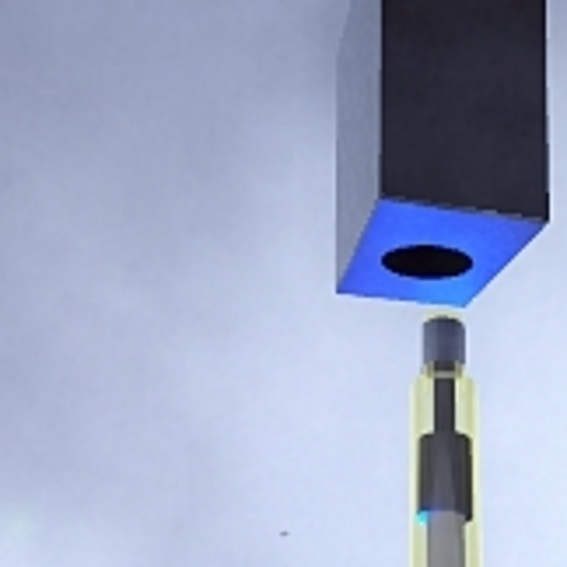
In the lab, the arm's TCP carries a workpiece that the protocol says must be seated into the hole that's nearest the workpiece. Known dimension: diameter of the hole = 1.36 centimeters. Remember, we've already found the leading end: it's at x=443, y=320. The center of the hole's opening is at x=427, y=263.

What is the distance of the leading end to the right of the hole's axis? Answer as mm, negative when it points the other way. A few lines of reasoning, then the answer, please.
Leading end at x=443, y=320, hole at x=427, y=263
Gap along the axis ≈ 8.4 mm
Pushed straight in, it lands at x=443, y=265
Its miss has a component of 15.6 px right
Scale that way ≈ 6.76 px/mm
Offset = 15.6 / 6.76 = 2.3 mm
Answer: 2.3
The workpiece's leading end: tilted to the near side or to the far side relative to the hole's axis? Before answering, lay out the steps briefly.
If it were straight, the workpiece would be seen about 73° from end-on
It's seen about 58° from end-on
Its back end leans 73 - 58 = 15° to the near side, so its leading end points to the far side
Answer: far side
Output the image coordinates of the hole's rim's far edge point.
x=428, y=279
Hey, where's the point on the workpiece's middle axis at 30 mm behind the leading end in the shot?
x=445, y=510
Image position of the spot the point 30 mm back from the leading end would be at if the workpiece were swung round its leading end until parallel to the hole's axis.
x=444, y=521
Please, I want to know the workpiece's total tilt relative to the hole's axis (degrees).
15°
